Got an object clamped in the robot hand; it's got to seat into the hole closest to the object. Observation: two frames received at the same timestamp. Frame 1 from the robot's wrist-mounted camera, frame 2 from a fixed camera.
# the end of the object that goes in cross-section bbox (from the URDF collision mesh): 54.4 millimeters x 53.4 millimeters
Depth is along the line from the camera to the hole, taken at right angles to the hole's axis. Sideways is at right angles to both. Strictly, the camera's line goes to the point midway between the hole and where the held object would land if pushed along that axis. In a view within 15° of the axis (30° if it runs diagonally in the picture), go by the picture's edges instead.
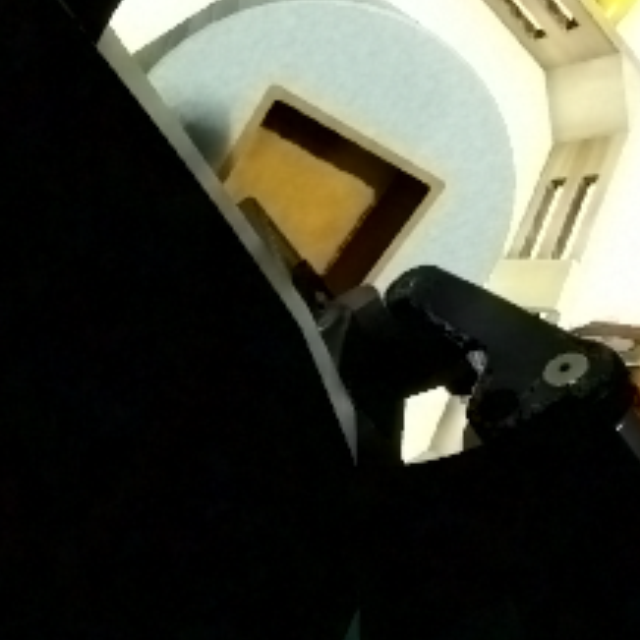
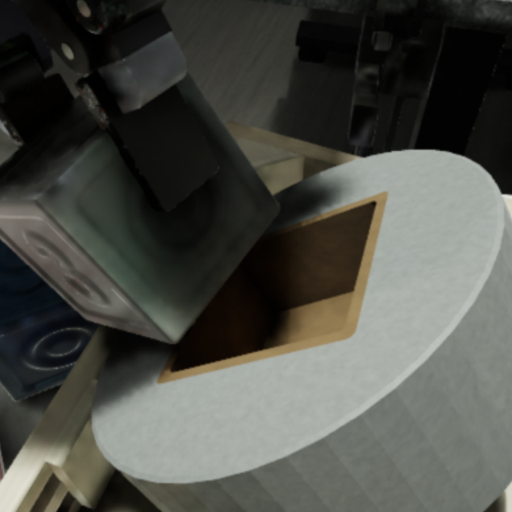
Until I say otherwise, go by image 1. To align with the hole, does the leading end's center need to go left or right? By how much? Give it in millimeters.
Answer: 26.6 mm right
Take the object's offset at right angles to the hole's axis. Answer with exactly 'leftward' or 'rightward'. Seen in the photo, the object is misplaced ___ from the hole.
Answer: leftward
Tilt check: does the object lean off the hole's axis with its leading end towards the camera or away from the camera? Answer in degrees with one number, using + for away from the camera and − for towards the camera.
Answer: -2
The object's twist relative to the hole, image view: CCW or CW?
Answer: CW
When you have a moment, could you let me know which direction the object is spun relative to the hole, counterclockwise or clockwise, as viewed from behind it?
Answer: Clockwise
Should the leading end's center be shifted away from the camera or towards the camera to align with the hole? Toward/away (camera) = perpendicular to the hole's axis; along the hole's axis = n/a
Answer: Towards
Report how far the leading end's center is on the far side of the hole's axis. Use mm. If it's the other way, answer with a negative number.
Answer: +21.5
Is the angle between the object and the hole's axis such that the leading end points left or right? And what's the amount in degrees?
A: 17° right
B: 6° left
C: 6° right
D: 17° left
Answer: B
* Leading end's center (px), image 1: (231, 301)
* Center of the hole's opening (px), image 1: (307, 217)
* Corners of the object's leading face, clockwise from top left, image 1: (109, 291), (251, 191), (345, 311), (214, 396)
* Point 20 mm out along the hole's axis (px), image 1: (314, 246)
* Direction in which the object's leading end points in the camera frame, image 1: [-0.13, -0.47, 0.87]
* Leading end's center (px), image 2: (181, 267)
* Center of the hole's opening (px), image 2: (277, 283)
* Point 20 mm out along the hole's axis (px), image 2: (239, 230)
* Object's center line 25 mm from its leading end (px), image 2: (132, 210)
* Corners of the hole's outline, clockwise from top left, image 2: (231, 251), (377, 199), (343, 330), (168, 373)
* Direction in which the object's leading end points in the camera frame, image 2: [0.50, 0.67, 0.55]
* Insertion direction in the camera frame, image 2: [0.50, 0.73, 0.46]
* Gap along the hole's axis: 10.6 mm
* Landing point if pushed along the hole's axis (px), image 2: (200, 291)
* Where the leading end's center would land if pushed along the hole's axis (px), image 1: (231, 284)
